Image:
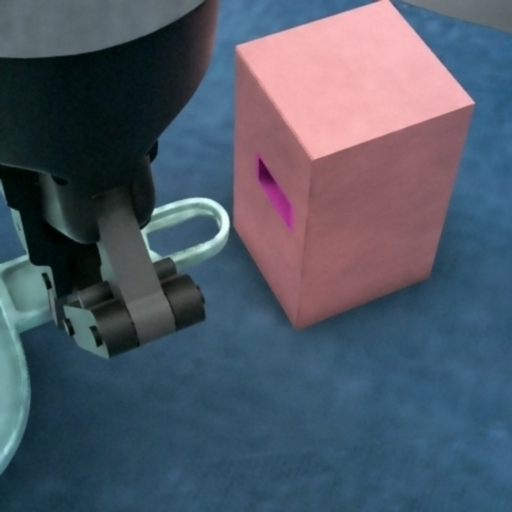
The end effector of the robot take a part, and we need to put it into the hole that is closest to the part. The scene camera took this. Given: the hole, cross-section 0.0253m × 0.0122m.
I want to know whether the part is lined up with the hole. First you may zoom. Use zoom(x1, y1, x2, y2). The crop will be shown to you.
zoom(130, 100, 340, 310)
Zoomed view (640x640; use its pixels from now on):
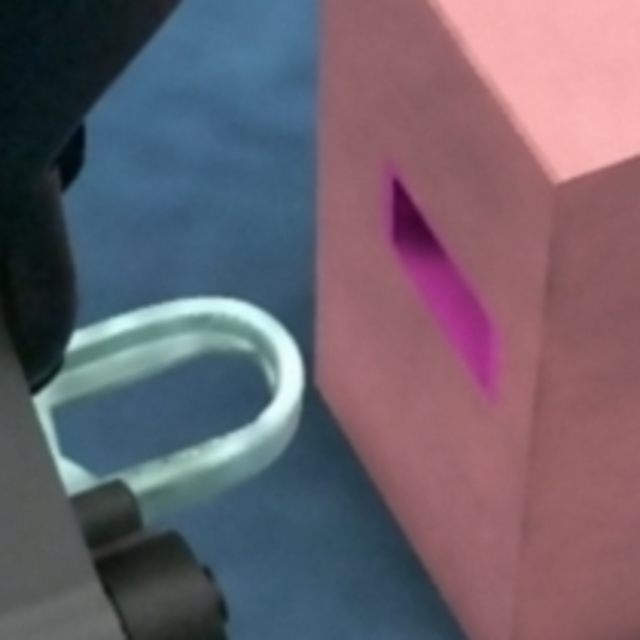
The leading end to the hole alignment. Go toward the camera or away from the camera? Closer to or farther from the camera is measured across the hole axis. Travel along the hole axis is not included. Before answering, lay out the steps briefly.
Leading end at (294, 358), hole at (440, 282)
Gap along the axis ≈ 21.0 mm
Pushed straight in, it lands at (461, 298)
Its miss has a component of 15.2 px toward the camera
Scale that way ≈ 2.77 px/mm
Offset = 15.2 / 2.77 = 5.5 mm
Answer: Away
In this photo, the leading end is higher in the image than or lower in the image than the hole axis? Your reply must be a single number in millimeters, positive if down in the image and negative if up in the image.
2.6
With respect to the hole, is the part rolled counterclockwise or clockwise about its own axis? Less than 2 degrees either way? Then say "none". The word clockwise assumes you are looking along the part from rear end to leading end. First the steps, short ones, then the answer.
Across its leading end, its midline runs from (275, 321) to (314, 395)
Matched to the hole, that would run from (275, 326) to (314, 390)
So it's rolled about 12° clockwise
Answer: Clockwise
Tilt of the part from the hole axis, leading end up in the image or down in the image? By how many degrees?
Up, 1 degree
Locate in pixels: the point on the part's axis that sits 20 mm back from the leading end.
(131, 420)
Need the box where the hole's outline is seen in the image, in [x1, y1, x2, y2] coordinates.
[391, 172, 492, 392]
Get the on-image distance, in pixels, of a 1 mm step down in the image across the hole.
8.7
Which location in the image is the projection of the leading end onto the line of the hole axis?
(274, 341)
